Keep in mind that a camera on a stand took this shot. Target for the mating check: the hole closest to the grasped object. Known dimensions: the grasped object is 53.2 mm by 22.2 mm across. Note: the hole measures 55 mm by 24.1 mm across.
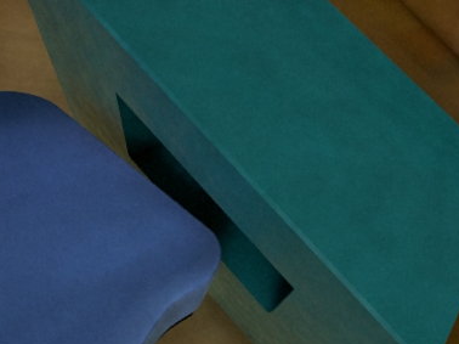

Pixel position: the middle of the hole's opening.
(198, 212)

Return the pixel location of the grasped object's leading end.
(135, 194)

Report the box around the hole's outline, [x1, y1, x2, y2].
[114, 90, 294, 314]

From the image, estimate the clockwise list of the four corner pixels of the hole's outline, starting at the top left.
(114, 90), (294, 289), (269, 314), (128, 156)

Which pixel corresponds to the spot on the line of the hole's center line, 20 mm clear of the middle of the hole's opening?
(87, 276)

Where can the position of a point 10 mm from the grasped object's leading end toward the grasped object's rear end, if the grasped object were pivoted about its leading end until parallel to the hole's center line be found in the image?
(76, 222)

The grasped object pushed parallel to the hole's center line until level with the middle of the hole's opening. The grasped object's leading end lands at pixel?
(166, 179)

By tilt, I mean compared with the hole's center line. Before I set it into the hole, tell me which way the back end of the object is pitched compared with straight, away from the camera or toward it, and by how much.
Toward the camera by 9°

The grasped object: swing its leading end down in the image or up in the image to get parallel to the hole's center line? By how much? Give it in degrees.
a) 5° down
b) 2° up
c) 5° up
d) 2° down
a

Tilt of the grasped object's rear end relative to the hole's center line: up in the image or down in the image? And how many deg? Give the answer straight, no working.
5° down

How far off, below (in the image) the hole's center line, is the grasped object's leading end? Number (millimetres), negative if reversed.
-9.7

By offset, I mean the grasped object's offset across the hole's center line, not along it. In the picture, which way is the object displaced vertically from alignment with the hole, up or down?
Up

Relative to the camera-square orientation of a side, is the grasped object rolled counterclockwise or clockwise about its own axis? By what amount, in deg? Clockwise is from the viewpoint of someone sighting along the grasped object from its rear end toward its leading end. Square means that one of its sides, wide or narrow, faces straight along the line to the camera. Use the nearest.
26° counterclockwise

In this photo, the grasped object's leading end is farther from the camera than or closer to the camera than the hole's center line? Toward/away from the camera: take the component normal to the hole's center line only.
farther
